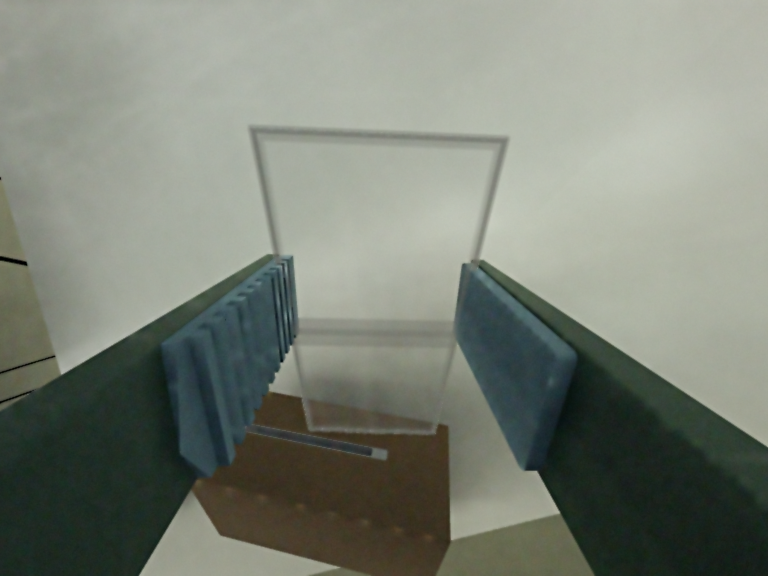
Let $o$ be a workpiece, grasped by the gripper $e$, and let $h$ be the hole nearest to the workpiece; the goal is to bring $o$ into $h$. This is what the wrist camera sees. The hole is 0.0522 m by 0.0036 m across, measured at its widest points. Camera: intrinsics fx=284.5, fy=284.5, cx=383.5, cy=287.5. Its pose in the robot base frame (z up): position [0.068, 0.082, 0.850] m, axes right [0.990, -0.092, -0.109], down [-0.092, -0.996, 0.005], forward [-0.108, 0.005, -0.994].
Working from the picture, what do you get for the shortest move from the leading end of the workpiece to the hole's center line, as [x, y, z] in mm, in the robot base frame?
[-24.8, 2.0, 5.8]
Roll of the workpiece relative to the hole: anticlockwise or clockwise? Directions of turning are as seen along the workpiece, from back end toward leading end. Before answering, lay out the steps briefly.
Across its leading end, its midline runs from [310, 430] to [433, 433]
Matched to the hole, that would run from [313, 420] to [434, 444]
So it's rolled about 10° anticlockwise
Answer: anticlockwise
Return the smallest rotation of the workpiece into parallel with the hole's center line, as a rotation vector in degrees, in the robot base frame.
[-2, 1, 0]
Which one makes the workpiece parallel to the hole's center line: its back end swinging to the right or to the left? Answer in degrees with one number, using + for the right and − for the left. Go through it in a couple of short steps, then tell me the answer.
Leading end at [372, 431]
50 mm back along its center line: [374, 342]
If it were straight, that would be at [376, 337]
The difference has a component of 3.0 px to the left
At about 3.2 px/mm, that's 3.0 / 3.2 = 0.9 mm
Its back end leans asin(0.9 / 50) = 1° that way, so its leading end points to the right
Answer: 1
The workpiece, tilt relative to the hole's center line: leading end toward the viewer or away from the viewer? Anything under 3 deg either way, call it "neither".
neither
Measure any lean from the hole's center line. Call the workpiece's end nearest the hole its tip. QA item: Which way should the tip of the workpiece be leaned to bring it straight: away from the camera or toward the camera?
The tip should be leaned 2° toward the camera.
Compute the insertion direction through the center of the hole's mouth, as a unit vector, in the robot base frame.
[-0.19, -0.84, -0.51]
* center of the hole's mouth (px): [307, 439]
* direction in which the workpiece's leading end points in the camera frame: [-0.04, 0.83, 0.56]
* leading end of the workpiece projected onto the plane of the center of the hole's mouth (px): [372, 434]
